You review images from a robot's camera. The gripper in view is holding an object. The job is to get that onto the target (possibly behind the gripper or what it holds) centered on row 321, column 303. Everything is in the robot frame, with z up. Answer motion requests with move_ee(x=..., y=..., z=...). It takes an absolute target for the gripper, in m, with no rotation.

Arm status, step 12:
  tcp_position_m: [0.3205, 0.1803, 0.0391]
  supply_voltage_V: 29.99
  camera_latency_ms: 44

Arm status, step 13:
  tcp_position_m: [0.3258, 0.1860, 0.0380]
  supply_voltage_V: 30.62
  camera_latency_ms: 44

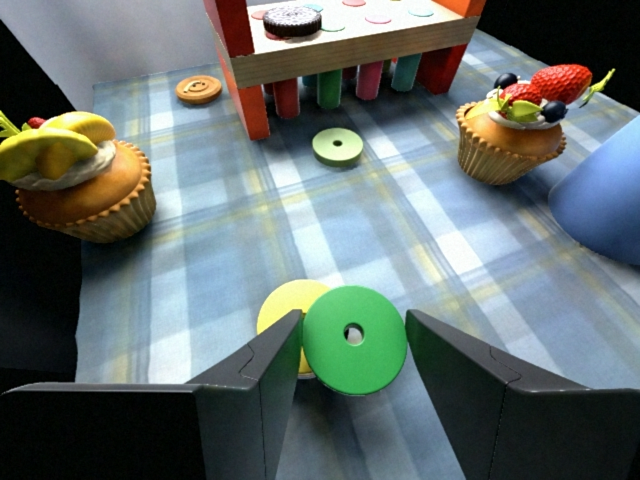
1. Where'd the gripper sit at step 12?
[0.3205, 0.1803, 0.0391]
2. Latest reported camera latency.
44 ms
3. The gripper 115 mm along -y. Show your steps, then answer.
Now at [0.3258, 0.1860, 0.0380]
Move by [0.0000, -0.1150, 0.0000]
x: 0.3258 + 0.0000 = 0.3258
y: 0.1860 - 0.1150 = 0.0710
z: 0.0380 + 0.0000 = 0.0380
So: move_ee(x=0.3258, y=0.0710, z=0.0380)
